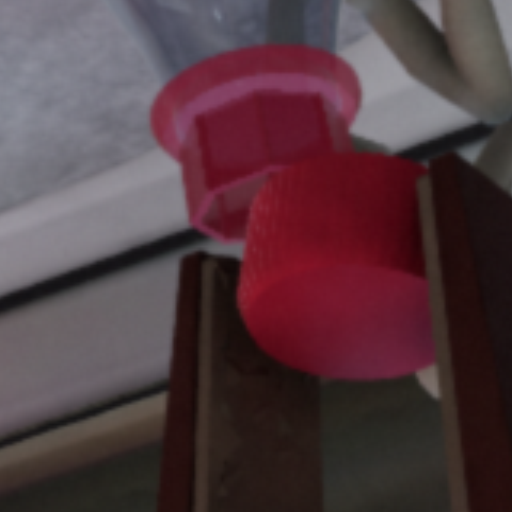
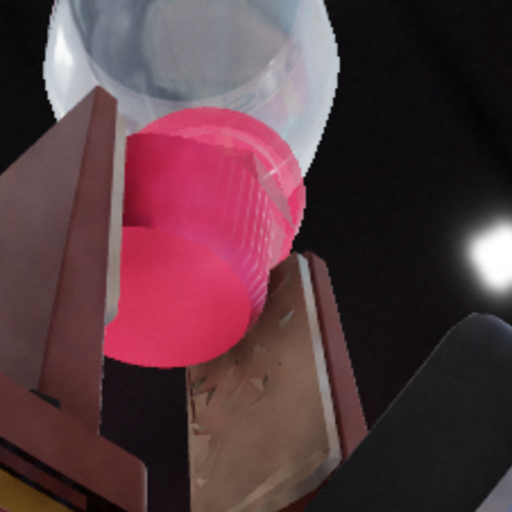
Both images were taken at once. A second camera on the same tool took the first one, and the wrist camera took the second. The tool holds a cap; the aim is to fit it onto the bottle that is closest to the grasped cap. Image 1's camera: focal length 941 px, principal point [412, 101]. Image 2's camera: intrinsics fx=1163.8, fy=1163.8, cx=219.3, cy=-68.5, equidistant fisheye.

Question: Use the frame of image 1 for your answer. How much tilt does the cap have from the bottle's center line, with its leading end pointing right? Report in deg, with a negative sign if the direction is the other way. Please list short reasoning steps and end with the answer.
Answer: Leading end at [361, 224]
10 mm back along its center line: [358, 286]
If it were straight, that would be at [378, 292]
The difference has a component of 18.8 px left
At about 7.69 px/mm, that's 18.8 / 7.69 = 2.4 mm
Its tail end leans asin(2.4 / 10) = 14° that way, so its leading end points right
Answer: 14
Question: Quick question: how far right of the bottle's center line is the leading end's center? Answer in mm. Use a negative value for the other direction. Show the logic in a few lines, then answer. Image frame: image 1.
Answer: Leading end at [361, 224], bottle at [278, 206]
Gap along the axis ≈ 7.6 mm
Pushed straight on, it lands at [349, 176]
Its miss has a component of 76.2 px right
Scale that way ≈ 7.09 px/mm
Offset = 76.2 / 7.09 = 10.7 mm
Answer: 10.7
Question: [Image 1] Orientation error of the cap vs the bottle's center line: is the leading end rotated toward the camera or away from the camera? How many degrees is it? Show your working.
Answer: If it were straight, the cap would be seen about 67° from end-on
It's seen about 53° from end-on
Its tail end leans 67 - 53 = 14° toward the camera, so its leading end points away from the camera
Answer: away, 14°
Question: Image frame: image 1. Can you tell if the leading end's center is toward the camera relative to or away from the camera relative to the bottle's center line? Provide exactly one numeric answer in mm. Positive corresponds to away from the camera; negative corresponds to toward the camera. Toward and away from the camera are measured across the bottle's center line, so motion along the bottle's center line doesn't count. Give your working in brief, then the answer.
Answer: Image 1: leading end at [361, 224], bottle at [278, 206]
Image 2: leading end at [164, 216], bottle at [211, 248]
Let g be the gap along the axis, d the offset away from image 1's camera, and s the offset to the right in image 1
s ≈ 10.7 mm
In image 1 it looks 4.9 mm out along the axis: 0.9 g + 0.43 d - 0.02 s = 4.9
In image 2 it looks -6.0 mm across the axis (right is positive): 0.99 d - 0.16 s = -6.0
Solving: g = 7.8 mm, d = -4.3 mm
Answer: -4.3
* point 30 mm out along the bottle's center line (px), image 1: [320, 413]
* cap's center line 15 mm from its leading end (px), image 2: [146, 295]
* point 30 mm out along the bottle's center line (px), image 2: [223, 360]
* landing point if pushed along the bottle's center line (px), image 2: [163, 193]
